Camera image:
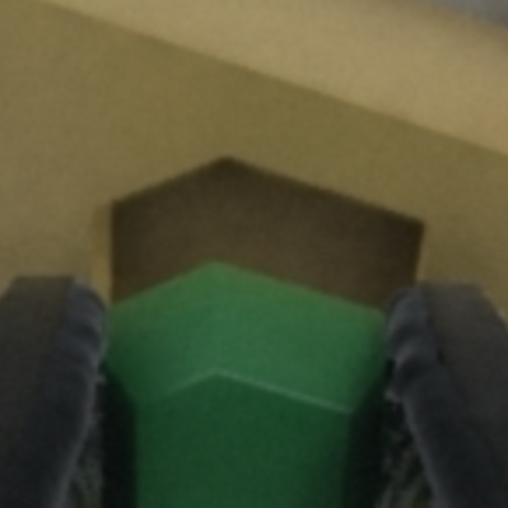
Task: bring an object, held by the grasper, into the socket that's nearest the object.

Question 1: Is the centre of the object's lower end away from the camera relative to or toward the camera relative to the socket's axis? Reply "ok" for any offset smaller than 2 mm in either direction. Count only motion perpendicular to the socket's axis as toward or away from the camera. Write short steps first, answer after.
Leading end at [236, 371], socket at [249, 304]
Gap along the axis ≈ 7.9 mm
Pushed straight in, it lands at [248, 307]
Its miss has a component of 3.9 px away from the camera
Scale that way ≈ 13.31 px/mm
Offset = 3.9 / 13.31 = 0.3 mm
Answer: ok
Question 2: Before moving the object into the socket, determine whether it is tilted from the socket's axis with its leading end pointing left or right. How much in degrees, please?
Left, 4°
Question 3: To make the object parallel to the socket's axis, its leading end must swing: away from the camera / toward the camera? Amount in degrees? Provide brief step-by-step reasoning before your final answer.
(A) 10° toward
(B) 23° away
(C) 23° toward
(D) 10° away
Leading end at [236, 371]
10 mm back along its center line: [236, 438]
If it were straight, that would be at [220, 462]
The difference has a component of 25.3 px toward the camera
At about 14.78 px/mm, that's 25.3 / 14.78 = 1.7 mm
Its back end leans asin(1.7 / 10) = 10° that way, so its leading end points away from the camera
Answer: A
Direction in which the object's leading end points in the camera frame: [0.01, -0.18, 0.98]
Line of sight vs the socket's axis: 30°
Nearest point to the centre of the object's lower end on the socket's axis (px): [237, 367]
